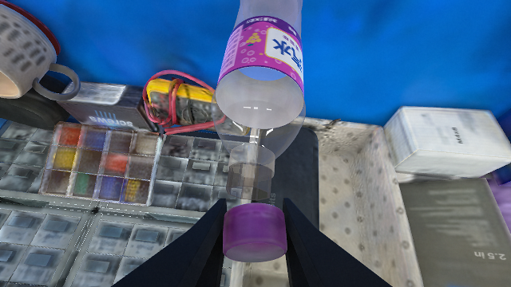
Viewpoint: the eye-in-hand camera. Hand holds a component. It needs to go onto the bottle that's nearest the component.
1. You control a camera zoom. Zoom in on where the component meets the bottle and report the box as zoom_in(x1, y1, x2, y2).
zoom_in(200, 160, 300, 260)
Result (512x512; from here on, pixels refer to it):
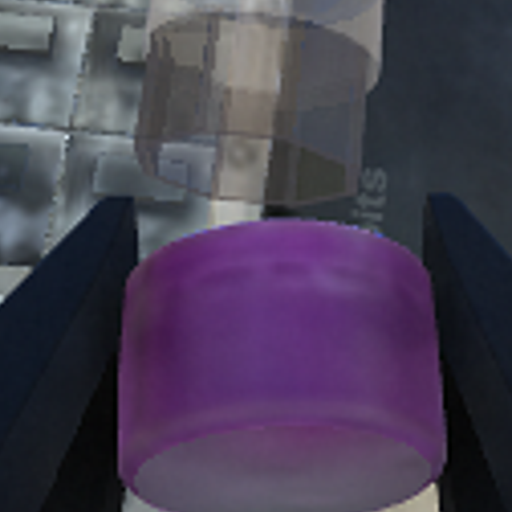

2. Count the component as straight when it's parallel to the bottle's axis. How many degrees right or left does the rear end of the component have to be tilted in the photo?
7° left.

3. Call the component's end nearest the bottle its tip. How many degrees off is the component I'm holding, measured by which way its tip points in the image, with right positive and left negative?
-7°

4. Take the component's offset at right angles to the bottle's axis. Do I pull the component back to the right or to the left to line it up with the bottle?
left

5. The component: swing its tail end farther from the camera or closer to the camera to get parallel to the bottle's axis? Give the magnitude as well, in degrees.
13° farther

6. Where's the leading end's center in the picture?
x=277, y=294

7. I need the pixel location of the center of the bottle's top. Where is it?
x=248, y=170

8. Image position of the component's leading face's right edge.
x=429, y=293

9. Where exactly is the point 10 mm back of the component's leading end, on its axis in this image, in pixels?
x=280, y=398

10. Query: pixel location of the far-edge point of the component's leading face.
x=273, y=357

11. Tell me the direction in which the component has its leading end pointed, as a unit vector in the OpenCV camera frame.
[-0.03, -0.72, 0.69]

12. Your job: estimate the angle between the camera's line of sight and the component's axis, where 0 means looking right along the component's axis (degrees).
65

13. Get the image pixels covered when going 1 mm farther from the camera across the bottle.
3.0

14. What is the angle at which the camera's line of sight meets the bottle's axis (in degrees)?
72

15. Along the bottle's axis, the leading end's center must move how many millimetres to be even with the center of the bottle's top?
12 mm

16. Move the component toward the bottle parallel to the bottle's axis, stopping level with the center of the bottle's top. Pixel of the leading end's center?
x=289, y=175
